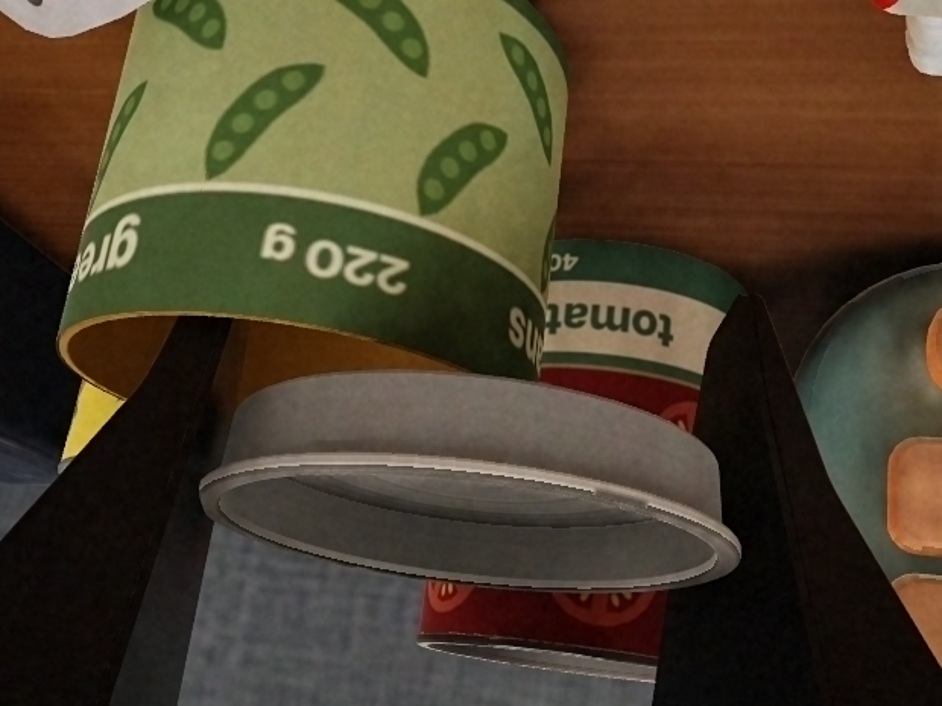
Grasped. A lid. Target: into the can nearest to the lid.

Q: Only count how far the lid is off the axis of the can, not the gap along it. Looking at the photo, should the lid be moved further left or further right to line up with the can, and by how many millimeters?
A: Further left, 23.1 mm

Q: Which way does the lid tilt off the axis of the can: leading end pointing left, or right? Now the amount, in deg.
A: Left, 0.8°

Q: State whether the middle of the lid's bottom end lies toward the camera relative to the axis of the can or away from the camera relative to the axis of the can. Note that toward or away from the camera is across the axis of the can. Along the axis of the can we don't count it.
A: Toward

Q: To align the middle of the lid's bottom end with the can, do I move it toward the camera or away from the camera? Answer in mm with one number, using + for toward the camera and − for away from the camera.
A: -11.5

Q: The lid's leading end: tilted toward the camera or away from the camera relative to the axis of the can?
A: Away

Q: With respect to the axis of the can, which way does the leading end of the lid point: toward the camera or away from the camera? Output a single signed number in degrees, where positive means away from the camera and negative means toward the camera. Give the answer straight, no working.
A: 2.9
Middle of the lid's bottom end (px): (473, 454)
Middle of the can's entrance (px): (299, 398)
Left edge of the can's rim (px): (71, 363)
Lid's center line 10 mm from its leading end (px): (465, 534)
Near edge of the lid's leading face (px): (510, 376)
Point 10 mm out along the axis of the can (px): (286, 471)
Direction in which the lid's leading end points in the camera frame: [0.11, -0.93, 0.35]
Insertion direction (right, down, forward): [0.13, -0.94, 0.30]
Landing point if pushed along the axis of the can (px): (480, 402)
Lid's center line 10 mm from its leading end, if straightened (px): (463, 535)
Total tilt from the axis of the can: 3.0°
